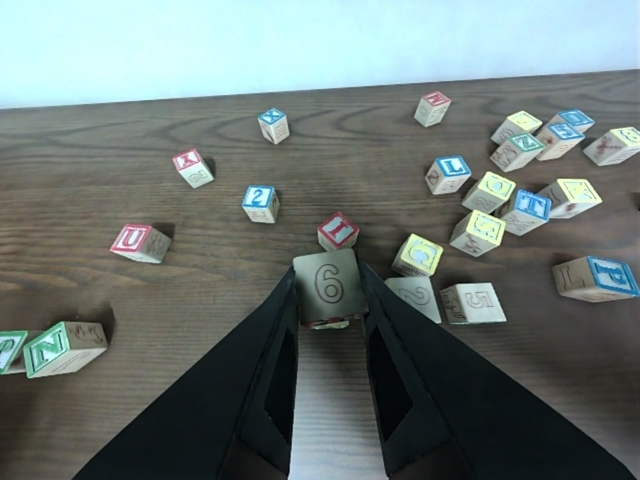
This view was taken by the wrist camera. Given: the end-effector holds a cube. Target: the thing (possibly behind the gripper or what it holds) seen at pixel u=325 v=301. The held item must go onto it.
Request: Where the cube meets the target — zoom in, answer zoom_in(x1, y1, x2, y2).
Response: zoom_in(290, 250, 390, 350)
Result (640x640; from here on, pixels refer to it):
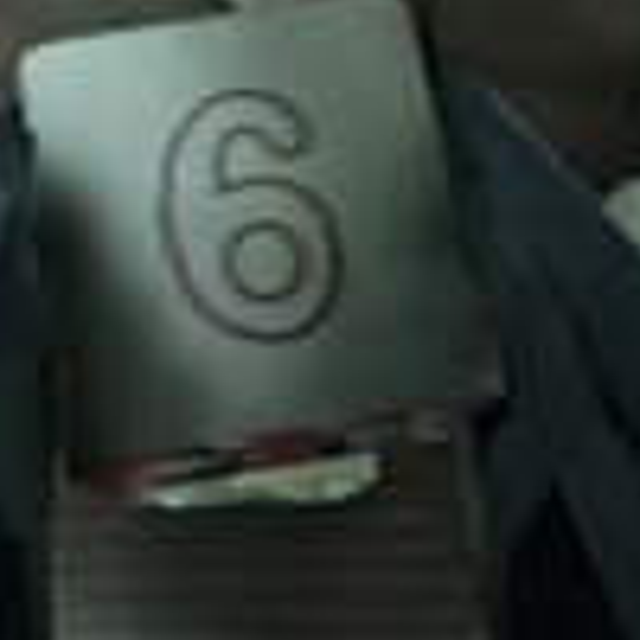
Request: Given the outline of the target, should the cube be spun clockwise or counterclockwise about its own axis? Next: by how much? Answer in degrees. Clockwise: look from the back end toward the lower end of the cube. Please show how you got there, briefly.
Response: Across its lower end, its midline runs from (87, 322) to (403, 266)
Matched to the target, that would run from (86, 296) to (408, 292)
So it's rolled about 9° counterclockwise
=> clockwise, 9°
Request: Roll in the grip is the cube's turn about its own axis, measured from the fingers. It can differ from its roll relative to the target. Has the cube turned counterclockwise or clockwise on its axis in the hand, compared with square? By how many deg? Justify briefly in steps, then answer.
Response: Across its lower end, its midline runs from (87, 322) to (403, 266)
Square in the fingers, that would run from (86, 300) to (407, 287)
So it's rolled about 8° counterclockwise
=> counterclockwise, 8°
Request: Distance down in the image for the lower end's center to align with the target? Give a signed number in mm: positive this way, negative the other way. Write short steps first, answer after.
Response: Lower end at (246, 294), target at (225, 327)
Gap along the axis ≈ 21.1 mm
Pushed straight on, it lands at (246, 330)
Its miss has a component of 3.0 px down in the image
Scale that way ≈ 9.77 px/mm
Offset = 3.0 / 9.77 = 0.3 mm
=> -0.3
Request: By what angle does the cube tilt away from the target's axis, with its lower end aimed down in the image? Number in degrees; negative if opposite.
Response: 1
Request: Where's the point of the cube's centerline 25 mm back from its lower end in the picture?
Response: (247, 225)
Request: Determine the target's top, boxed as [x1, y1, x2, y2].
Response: [83, 183, 373, 486]
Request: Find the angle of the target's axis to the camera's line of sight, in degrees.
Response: 9°
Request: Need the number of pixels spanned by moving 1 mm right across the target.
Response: 9.4
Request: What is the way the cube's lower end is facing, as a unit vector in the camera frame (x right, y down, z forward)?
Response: [0.04, 0.46, 0.89]
